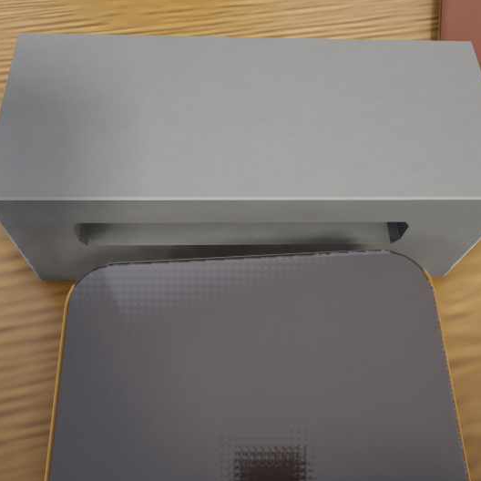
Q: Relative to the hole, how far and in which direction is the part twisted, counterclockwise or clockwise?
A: It's twisted 7° counterclockwise.
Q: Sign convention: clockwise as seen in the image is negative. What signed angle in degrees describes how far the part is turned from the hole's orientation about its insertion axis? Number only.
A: 7
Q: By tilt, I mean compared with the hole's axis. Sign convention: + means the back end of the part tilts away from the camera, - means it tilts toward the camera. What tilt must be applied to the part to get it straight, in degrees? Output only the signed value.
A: -4
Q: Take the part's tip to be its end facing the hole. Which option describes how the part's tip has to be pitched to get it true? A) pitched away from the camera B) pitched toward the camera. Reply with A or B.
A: A
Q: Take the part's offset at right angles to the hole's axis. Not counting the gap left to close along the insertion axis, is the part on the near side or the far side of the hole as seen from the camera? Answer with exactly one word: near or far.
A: near
